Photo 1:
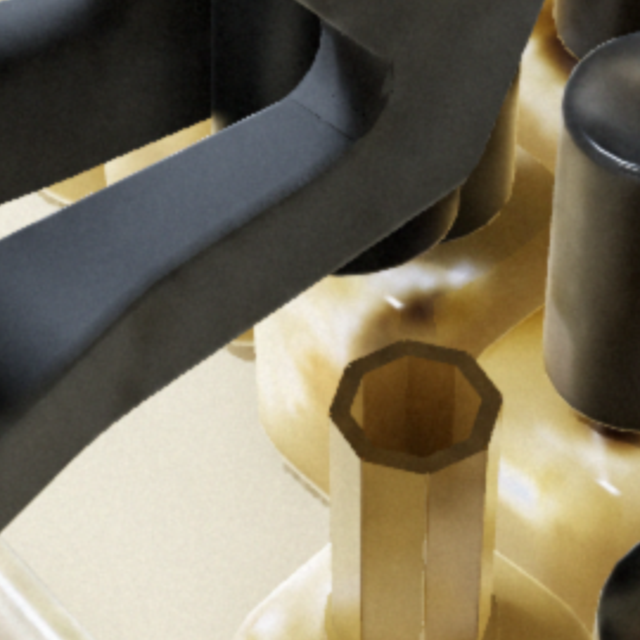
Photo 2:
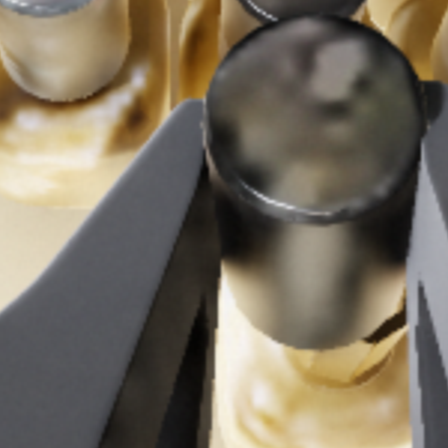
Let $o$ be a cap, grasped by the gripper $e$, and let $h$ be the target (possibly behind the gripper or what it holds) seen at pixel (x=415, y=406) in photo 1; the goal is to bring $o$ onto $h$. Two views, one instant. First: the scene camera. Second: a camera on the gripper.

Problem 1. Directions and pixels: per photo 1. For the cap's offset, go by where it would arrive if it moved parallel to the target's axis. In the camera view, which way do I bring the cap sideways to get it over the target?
To the right

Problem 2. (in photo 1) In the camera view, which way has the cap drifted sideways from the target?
To the left

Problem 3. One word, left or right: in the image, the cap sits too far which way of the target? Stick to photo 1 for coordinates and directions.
left

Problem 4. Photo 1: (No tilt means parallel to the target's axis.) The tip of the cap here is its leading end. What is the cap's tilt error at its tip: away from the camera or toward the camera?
The tip is off by 9° toward the camera.

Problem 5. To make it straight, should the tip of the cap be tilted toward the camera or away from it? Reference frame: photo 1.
The tip should be tilted 9° away from the camera.

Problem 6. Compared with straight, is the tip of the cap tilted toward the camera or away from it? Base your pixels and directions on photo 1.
The tip is tilted 9° toward the camera.

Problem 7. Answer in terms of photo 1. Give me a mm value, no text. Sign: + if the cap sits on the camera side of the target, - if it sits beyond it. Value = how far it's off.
-3.3

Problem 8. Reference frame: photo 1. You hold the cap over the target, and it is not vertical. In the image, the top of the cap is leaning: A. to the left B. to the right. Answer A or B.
B
